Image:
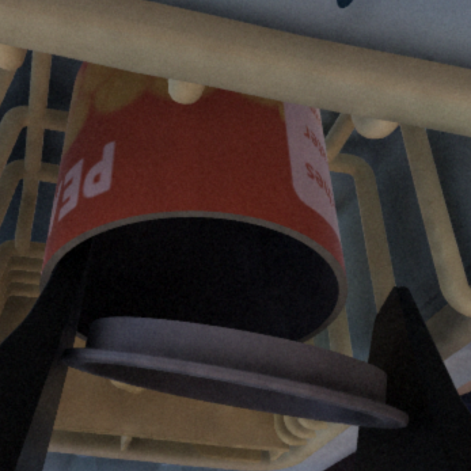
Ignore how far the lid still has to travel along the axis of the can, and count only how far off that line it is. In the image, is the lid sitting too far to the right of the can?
Yes

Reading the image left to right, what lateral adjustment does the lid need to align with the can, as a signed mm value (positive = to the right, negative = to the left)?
-9 mm

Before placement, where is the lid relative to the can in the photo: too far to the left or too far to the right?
It's too far to the right.

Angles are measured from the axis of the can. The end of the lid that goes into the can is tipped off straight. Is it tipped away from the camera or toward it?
toward

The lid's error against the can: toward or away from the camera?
Away

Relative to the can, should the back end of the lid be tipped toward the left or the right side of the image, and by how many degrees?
Toward the right side, 10 degrees
